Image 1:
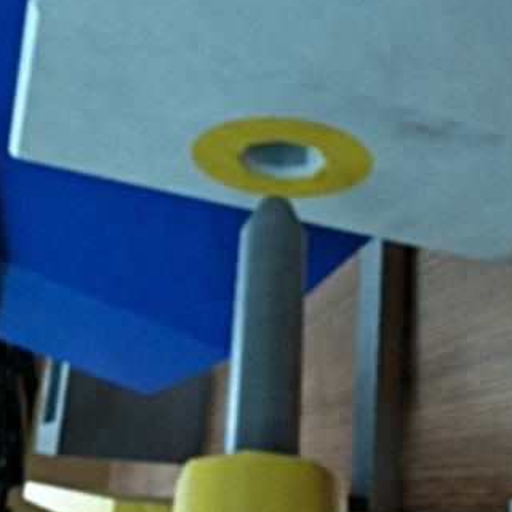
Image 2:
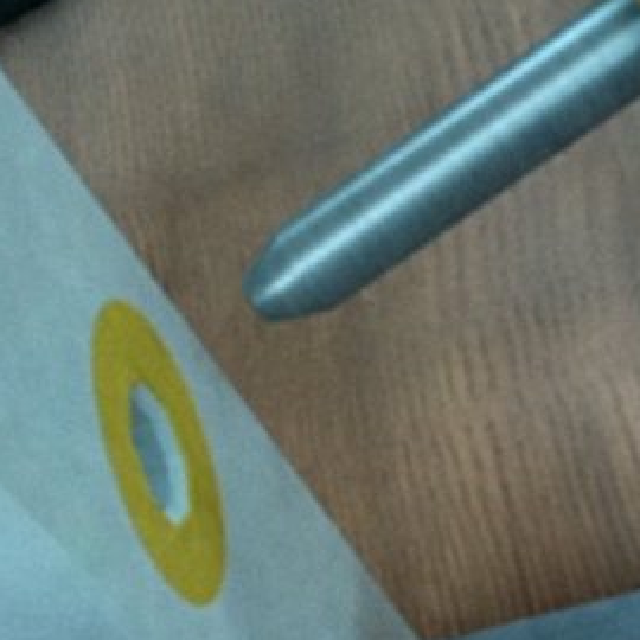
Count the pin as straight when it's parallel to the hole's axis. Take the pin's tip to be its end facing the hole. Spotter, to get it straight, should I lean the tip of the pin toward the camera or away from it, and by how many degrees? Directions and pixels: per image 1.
Toward the camera, 18°
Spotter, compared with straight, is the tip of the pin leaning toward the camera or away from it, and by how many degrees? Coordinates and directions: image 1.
Away from the camera, 18°
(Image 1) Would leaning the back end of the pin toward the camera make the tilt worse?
Yes
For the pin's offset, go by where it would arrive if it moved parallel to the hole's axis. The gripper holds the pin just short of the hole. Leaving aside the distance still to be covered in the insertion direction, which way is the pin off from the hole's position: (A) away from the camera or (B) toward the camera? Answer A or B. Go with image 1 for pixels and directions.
B
